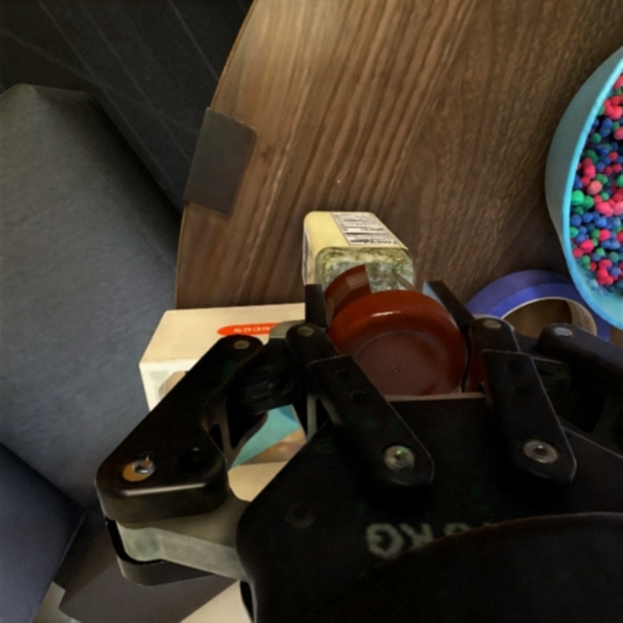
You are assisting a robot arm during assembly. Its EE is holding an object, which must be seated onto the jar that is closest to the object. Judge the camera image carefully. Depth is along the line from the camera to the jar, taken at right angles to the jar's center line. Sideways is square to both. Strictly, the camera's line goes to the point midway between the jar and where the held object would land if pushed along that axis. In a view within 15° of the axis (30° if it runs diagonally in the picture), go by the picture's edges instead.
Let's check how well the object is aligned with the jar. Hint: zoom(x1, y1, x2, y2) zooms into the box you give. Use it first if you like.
zoom(290, 200, 510, 420)
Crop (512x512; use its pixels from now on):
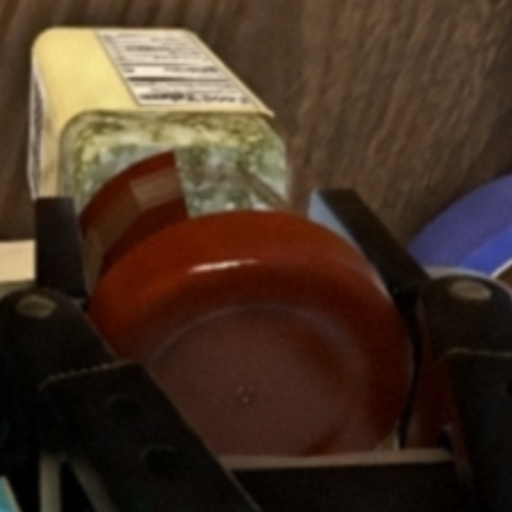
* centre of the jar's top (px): (202, 293)
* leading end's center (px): (229, 345)
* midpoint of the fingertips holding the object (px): (187, 239)
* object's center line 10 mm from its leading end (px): (243, 389)
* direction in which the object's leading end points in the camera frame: [-0.04, -0.51, 0.86]
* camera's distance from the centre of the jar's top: 16.3 cm
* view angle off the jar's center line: 31°
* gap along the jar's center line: 19.9 mm
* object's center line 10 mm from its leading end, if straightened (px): (248, 383)
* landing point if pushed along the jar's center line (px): (197, 282)
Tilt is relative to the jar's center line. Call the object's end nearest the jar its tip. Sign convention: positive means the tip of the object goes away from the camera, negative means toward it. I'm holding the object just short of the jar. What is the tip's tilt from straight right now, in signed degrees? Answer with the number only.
-3
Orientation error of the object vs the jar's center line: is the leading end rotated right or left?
right
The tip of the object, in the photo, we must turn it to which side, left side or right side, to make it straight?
left
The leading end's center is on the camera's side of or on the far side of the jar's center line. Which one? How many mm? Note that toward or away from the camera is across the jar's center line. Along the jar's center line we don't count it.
2.1 mm to the camera's side
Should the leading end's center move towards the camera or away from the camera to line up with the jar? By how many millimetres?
2.1 mm away
